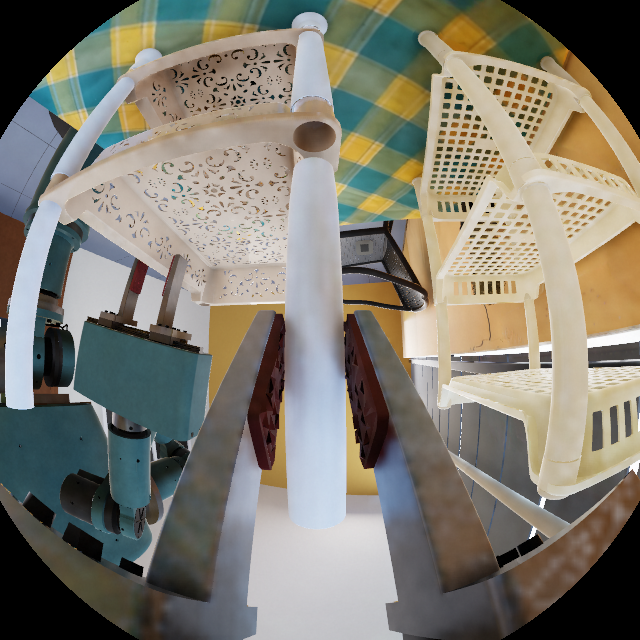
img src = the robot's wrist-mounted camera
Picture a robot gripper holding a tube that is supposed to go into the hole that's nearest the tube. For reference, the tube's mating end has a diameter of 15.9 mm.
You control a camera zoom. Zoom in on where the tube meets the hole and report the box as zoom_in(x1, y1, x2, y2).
zoom_in(190, 50, 440, 300)
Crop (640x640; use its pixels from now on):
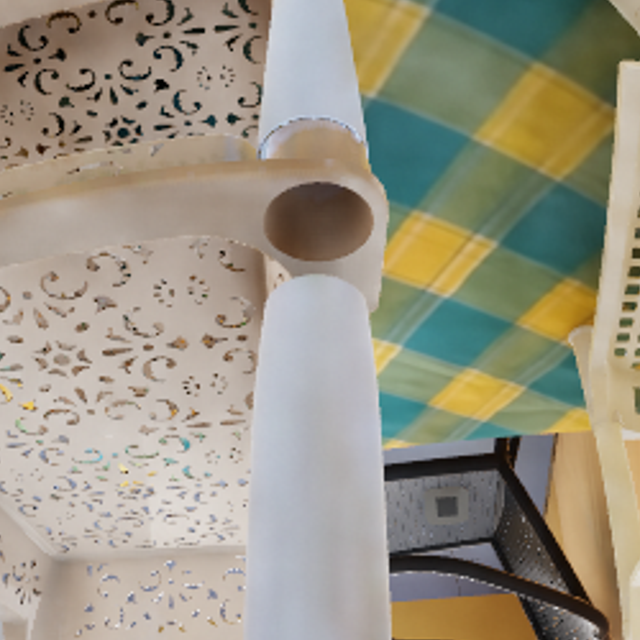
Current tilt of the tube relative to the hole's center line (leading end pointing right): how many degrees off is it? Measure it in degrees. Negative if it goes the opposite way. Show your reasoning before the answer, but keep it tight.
Leading end at [316, 308]
50 mm back along its center line: [317, 625]
If it were straight, that would be at [320, 626]
The difference has a component of 3.1 px left
At about 8.47 px/mm, that's 3.1 / 8.47 = 0.4 mm
Its rear end leans asin(0.4 / 50) = 0° that way
So: 0
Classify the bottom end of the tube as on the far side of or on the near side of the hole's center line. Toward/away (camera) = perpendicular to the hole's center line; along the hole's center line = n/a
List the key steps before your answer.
Leading end at [316, 308], hole at [318, 223]
Gap along the axis ≈ 10.2 mm
Pushed straight in, it lands at [315, 264]
Its miss has a component of 40.4 px to the far side
Scale that way ≈ 4.6 px/mm
Offset = 40.4 / 4.6 = 8.8 mm
So: far side
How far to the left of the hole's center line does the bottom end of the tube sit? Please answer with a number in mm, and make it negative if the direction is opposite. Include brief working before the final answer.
Leading end at [316, 308], hole at [318, 223]
Gap along the axis ≈ 10.2 mm
Pushed straight in, it lands at [315, 264]
Its miss has a component of 3.2 px left
Scale that way ≈ 6.59 px/mm
Offset = 3.2 / 6.59 = 0.5 mm
So: 0.5
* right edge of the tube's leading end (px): [367, 308]
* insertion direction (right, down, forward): [-0.02, -0.99, 0.17]
